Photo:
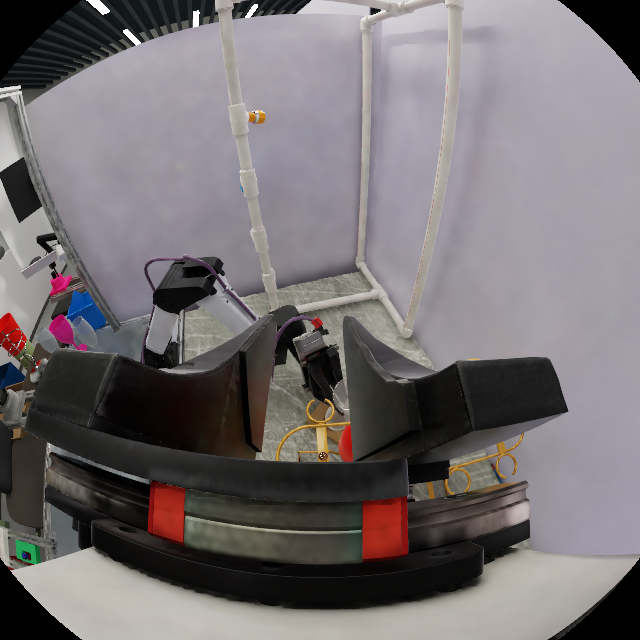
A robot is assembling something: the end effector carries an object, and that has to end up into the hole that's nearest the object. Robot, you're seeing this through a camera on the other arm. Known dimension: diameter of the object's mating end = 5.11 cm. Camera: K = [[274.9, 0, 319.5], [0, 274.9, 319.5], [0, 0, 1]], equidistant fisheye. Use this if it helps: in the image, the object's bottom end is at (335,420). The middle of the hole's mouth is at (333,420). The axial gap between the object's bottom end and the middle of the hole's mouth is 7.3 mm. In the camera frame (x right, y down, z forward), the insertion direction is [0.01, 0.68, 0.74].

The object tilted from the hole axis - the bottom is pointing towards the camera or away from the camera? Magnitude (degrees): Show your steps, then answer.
If it were straight, the object would be seen about 22° from end-on
It's seen about 13° from end-on
Its top leans 22 - 13 = 9° towards the camera, so its bottom points away from the camera
Answer: 9° away
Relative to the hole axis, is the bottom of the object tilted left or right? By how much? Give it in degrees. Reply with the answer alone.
7° left
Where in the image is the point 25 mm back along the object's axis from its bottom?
(337,418)
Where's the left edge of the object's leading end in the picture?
(325,419)
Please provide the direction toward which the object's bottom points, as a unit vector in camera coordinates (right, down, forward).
[-0.08, 0.52, 0.85]
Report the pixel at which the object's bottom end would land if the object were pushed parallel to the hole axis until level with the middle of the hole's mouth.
(335,422)
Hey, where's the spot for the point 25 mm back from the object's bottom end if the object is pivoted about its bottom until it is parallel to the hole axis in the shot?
(336,416)
